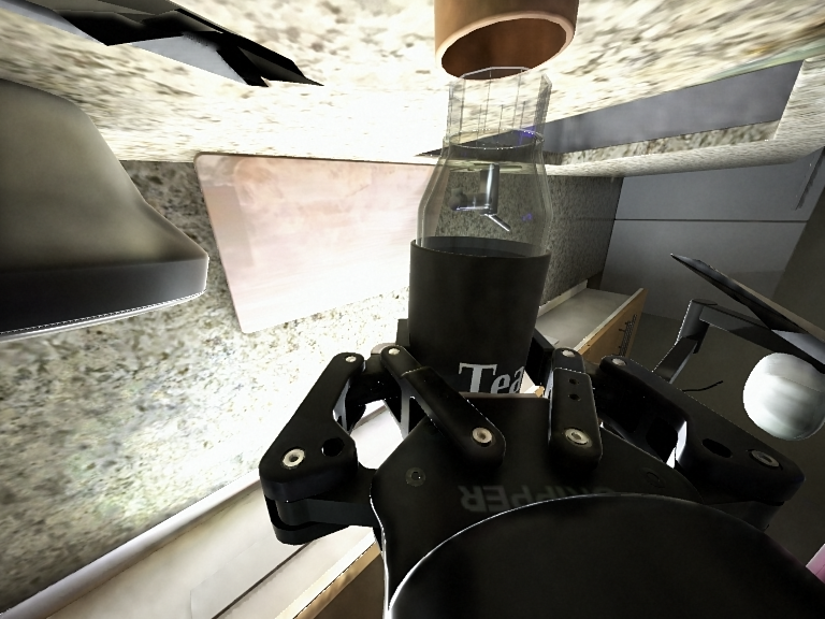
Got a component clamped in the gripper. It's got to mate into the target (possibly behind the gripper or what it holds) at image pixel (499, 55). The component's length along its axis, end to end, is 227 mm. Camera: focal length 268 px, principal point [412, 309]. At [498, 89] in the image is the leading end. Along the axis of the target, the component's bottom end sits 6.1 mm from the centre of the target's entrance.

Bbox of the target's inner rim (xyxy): [441, 17, 566, 79]
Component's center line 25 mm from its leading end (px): [489, 158]
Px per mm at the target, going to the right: 3.0
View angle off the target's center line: 70°
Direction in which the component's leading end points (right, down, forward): [0.04, -0.93, -0.38]
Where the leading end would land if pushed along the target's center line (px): [499, 70]
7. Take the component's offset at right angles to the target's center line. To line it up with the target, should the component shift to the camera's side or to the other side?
the camera's side
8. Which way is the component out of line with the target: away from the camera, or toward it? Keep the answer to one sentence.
It is out of line away from the camera.
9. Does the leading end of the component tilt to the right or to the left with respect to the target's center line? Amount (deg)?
5° right
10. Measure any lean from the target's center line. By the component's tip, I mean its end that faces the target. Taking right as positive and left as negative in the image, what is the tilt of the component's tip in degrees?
5°
